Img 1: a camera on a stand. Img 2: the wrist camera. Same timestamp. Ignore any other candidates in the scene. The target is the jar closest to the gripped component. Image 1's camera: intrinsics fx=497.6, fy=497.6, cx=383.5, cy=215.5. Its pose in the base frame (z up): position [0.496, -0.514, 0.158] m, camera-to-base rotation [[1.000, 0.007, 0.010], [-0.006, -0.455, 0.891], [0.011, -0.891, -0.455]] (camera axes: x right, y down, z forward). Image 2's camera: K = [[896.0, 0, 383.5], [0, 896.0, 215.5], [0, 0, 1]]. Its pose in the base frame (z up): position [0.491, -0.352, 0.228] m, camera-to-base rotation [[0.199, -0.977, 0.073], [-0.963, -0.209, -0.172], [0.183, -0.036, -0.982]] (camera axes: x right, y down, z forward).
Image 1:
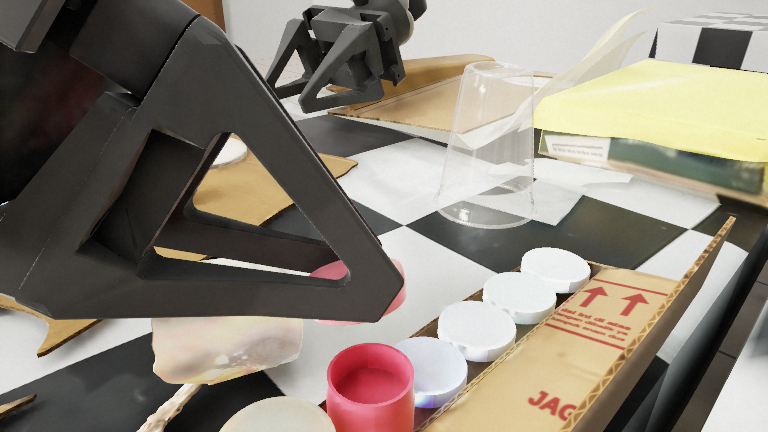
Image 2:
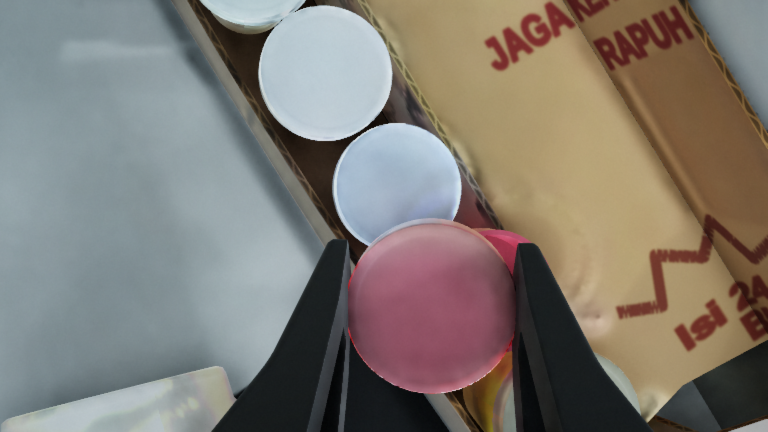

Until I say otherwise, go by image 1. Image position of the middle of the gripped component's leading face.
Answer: (357, 301)

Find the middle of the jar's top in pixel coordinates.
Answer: (370, 372)

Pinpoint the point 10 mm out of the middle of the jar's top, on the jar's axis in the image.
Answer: (370, 345)

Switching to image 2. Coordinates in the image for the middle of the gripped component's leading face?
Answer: (431, 300)

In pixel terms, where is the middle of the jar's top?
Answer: (495, 291)

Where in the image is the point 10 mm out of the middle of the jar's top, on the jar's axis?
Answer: (511, 293)

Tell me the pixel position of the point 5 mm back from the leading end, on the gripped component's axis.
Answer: (431, 305)

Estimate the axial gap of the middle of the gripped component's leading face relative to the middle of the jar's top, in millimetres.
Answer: 13.1 mm

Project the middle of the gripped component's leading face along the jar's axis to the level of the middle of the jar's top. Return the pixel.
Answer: (415, 296)

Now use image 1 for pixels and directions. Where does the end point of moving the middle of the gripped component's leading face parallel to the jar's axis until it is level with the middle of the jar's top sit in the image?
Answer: (358, 334)

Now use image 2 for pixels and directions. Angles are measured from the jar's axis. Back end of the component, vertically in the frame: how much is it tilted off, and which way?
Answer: 10°, down

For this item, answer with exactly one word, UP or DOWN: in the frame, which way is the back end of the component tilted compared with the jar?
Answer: DOWN

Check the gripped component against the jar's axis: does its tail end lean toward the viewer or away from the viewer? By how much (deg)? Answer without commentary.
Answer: Toward, 12°

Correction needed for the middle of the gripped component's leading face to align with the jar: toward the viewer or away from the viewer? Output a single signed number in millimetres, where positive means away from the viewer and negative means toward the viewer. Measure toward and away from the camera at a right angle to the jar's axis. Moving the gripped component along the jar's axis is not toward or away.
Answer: +16.1

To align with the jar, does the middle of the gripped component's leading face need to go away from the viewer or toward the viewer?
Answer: Away

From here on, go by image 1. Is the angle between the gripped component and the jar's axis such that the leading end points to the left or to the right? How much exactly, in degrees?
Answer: Right, 9°

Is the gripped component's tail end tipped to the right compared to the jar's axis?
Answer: No
